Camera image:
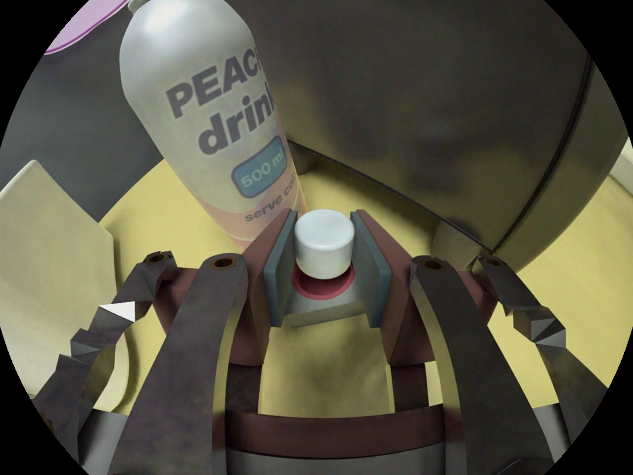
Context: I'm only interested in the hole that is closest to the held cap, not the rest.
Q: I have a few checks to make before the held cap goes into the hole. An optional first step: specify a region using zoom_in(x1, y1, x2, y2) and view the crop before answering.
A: zoom_in(270, 200, 410, 340)
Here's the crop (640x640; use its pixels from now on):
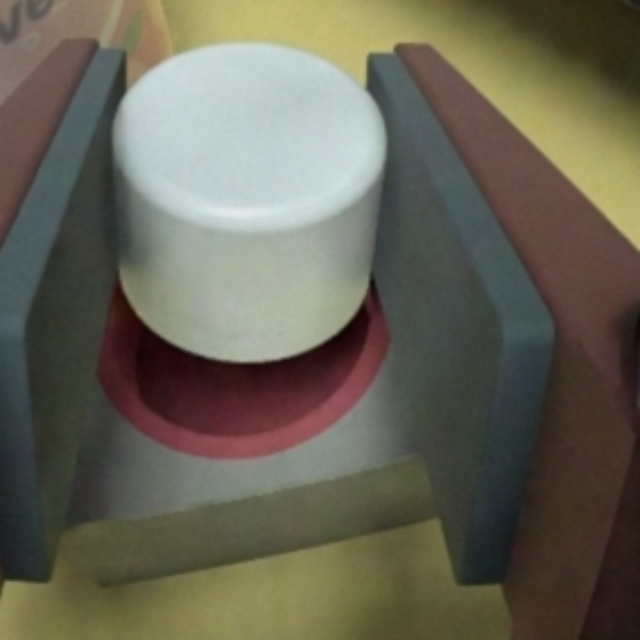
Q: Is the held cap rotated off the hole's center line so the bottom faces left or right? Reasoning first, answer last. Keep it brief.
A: Bottom at [244, 261]
20 mm back along its center line: [250, 118]
If it were straight, that would be at [208, 153]
The difference has a component of 51.8 px right
At about 11.03 px/mm, that's 51.8 / 11.03 = 4.7 mm
Its upper end leans asin(4.7 / 20) = 14° that way, so its bottom points left
Answer: left
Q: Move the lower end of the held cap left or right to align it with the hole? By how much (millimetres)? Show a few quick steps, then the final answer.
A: Bottom at [244, 261], hole at [238, 311]
Gap along the axis ≈ 11.6 mm
Pushed straight in, it lands at [261, 310]
Its miss has a component of 22.1 px right
Scale that way ≈ 8.69 px/mm
Offset = 22.1 / 8.69 = 2.5 mm
Answer: left, 2.5 mm
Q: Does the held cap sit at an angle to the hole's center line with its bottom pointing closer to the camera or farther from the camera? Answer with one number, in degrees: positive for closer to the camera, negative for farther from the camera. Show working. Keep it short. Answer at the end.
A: Bottom at [244, 261]
20 mm back along its center line: [250, 118]
If it were straight, that would be at [208, 153]
The difference has a component of 23.9 px farther from the camera
At about 8.77 px/mm, that's 23.9 / 8.77 = 2.7 mm
Its upper end leans asin(2.7 / 20) = 8° that way, so its bottom points closer to the camera
Answer: 8
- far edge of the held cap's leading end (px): [209, 177]
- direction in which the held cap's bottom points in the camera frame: [0.00, 0.72, 0.70]
